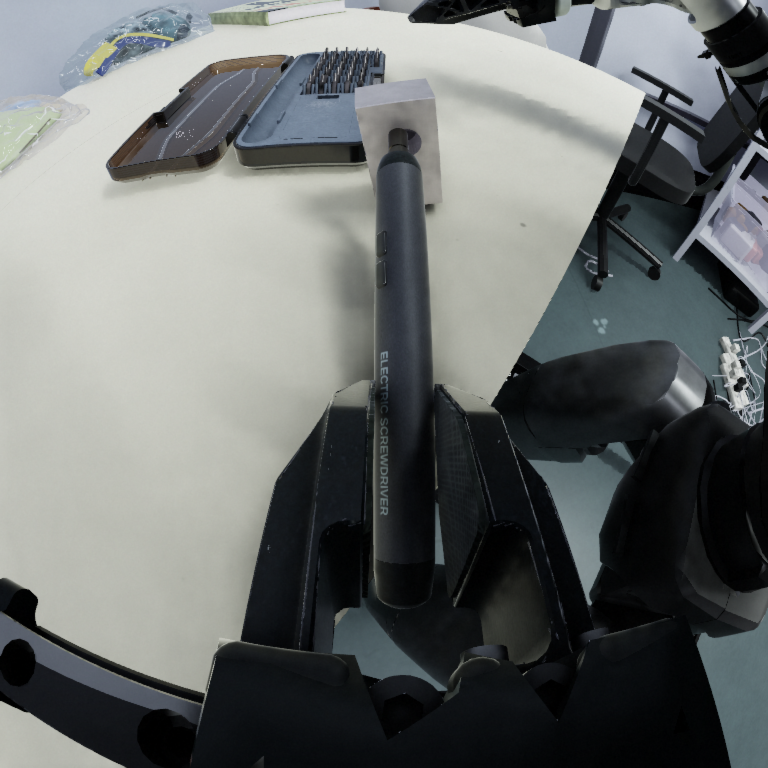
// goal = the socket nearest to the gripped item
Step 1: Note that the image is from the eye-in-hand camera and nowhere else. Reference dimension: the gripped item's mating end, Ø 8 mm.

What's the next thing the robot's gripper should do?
Swing the gripped item's back end 6° to the right and 13° nearer to the camera, pivoting on its leading end. Shift the gripped item 5.7 mm further from the camera. Then push it straight in.
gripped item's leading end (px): (397, 134)
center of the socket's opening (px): (404, 143)
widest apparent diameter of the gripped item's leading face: 20 px
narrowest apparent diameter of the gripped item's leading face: 14 px
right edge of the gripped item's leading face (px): (407, 133)
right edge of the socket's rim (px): (421, 140)
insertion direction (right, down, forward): [-0.06, -0.90, 0.44]
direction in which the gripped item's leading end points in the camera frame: [0.00, -0.98, 0.21]
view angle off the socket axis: 28°
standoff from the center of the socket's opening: 1.8 mm
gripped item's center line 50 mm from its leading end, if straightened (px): (412, 208)
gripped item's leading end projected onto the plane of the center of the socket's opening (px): (397, 132)
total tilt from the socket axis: 14°
